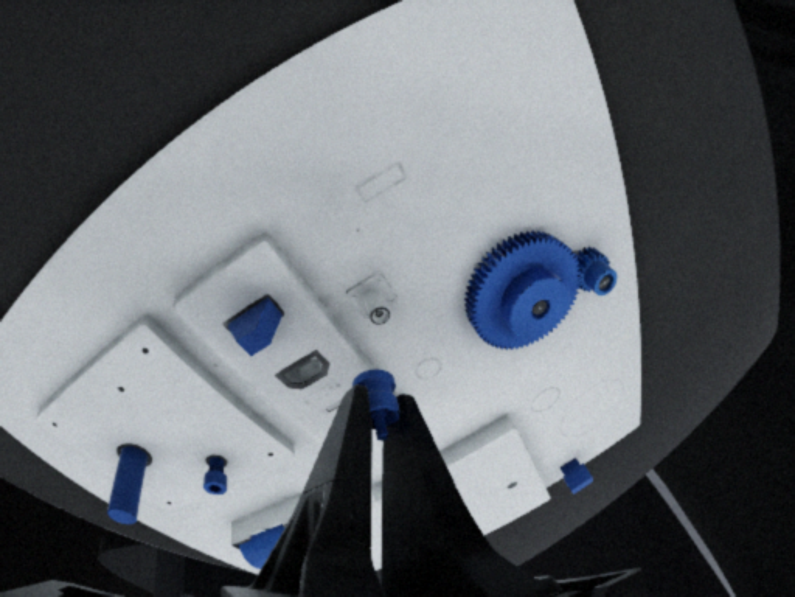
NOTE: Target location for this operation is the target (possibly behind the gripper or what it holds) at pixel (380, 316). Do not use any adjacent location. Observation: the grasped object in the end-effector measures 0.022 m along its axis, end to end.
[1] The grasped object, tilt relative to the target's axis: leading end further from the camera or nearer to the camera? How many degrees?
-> nearer, 8°

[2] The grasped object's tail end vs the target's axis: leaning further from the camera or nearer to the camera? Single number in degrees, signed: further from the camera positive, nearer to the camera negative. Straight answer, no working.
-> 8
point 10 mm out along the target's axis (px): [386, 330]
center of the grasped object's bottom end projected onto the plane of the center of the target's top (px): [356, 328]
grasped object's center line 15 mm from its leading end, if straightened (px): [383, 413]
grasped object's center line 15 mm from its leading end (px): [379, 418]

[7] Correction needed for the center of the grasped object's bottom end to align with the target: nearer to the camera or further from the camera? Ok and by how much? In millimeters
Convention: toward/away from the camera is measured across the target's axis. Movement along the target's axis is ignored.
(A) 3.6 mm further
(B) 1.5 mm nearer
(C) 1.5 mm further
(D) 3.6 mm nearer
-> B

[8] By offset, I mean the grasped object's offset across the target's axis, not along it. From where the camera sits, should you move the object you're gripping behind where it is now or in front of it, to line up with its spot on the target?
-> In front
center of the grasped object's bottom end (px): [373, 382]
